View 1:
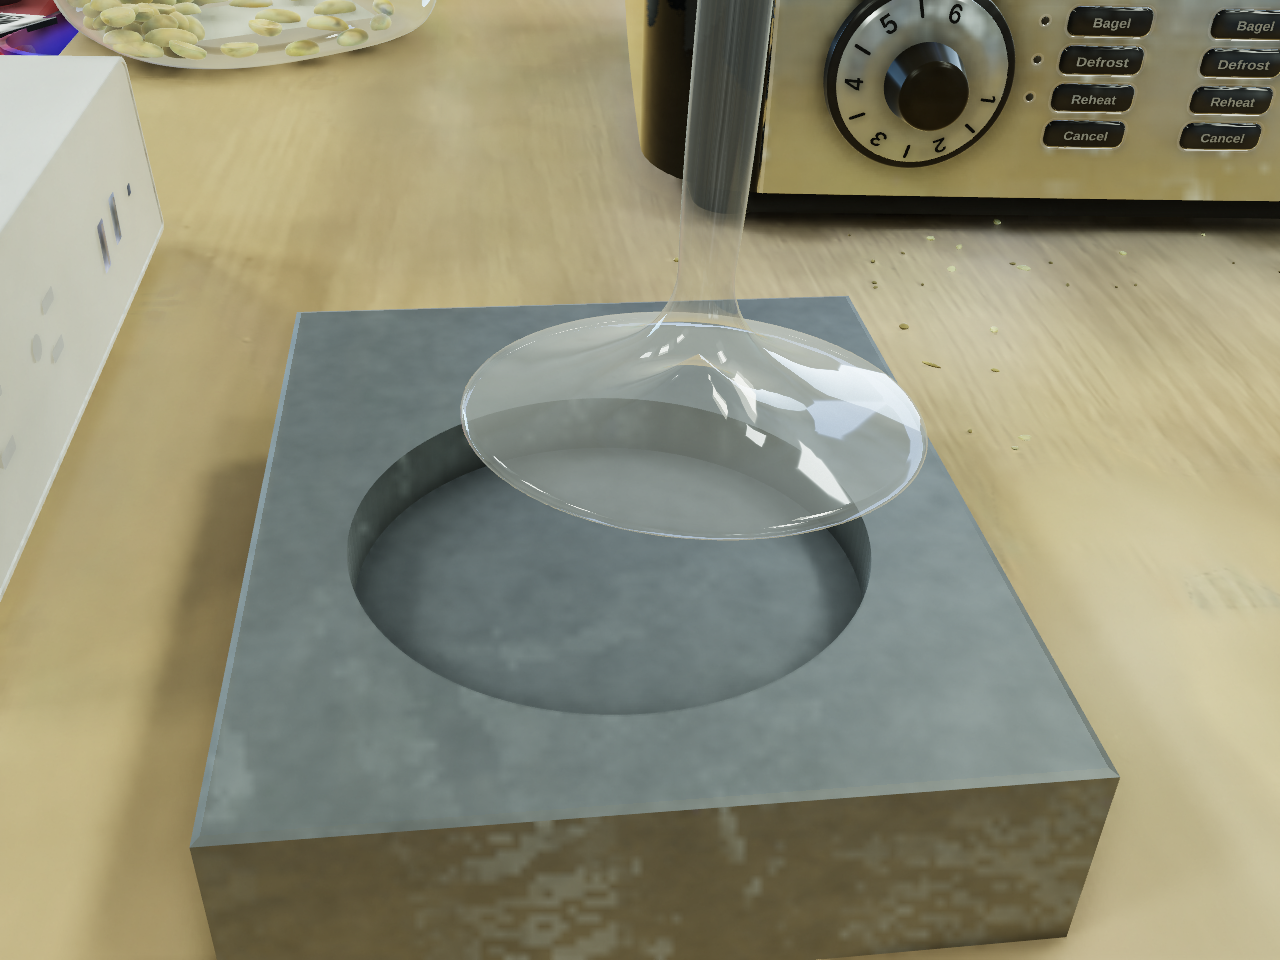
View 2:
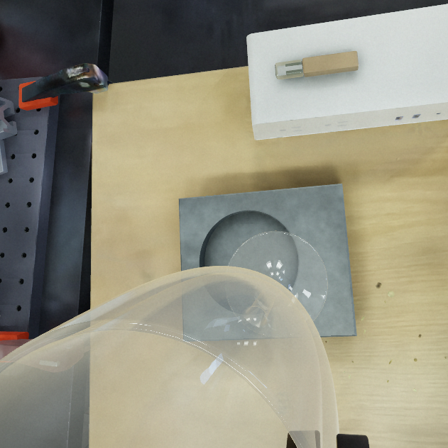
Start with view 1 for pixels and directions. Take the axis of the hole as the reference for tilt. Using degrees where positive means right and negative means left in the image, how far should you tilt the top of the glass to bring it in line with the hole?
-2°
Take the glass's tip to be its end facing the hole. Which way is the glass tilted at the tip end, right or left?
Left
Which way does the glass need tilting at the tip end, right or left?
Right
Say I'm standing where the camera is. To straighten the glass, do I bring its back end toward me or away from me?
Toward
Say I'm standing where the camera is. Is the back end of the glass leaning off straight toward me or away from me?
Away
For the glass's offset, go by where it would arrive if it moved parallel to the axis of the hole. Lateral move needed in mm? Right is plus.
-12.9 mm
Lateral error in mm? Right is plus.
12.9 mm
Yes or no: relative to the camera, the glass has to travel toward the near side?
Yes
